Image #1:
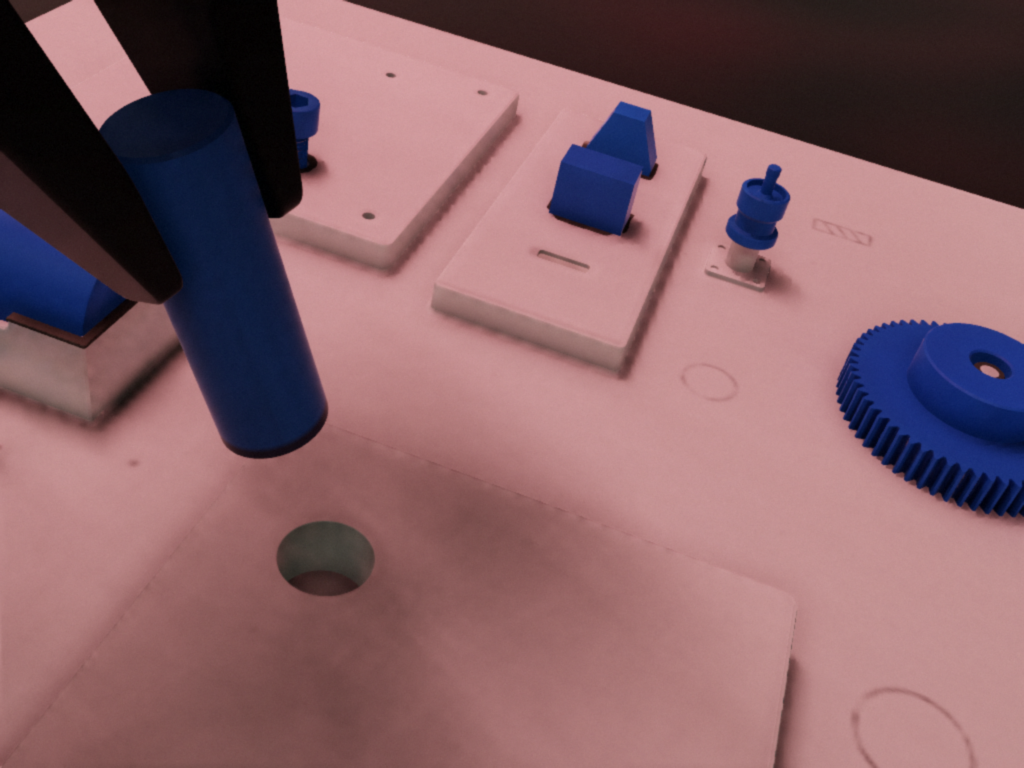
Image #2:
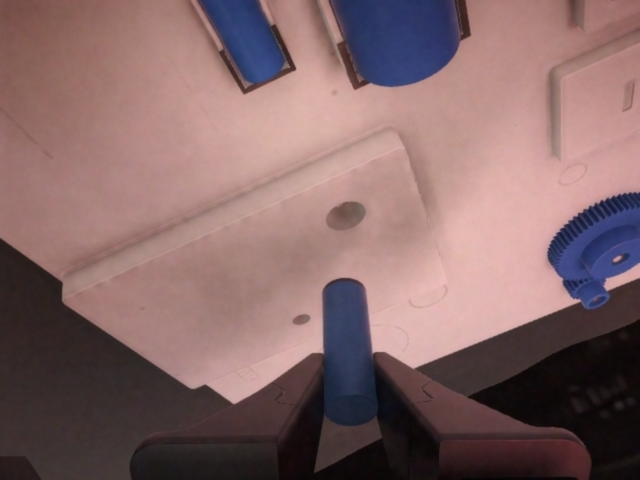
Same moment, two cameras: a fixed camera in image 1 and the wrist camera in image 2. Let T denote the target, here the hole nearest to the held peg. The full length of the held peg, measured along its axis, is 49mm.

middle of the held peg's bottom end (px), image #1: [274, 420]
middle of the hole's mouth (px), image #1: [326, 556]
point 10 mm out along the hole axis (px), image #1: [330, 518]
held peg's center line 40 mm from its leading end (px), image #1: [190, 190]
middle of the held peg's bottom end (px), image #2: [344, 292]
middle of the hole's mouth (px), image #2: [346, 216]
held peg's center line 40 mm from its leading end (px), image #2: [350, 385]
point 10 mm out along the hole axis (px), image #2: [352, 234]
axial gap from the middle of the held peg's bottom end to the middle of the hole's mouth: 38 mm
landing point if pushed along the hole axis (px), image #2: [318, 218]
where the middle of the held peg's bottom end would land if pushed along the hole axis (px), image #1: [266, 585]
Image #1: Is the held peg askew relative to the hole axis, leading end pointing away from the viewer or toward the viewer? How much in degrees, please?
away, 3°
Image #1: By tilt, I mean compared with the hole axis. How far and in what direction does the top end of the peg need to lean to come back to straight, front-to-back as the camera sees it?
3° away from the camera
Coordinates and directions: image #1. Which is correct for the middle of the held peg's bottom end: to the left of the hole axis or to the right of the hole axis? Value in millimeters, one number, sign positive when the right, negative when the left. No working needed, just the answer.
-10
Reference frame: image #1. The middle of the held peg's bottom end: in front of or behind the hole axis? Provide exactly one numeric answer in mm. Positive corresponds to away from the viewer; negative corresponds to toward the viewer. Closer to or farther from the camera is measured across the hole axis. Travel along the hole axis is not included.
-7
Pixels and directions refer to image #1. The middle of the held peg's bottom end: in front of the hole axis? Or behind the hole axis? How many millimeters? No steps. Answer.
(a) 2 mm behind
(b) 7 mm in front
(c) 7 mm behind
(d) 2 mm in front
b
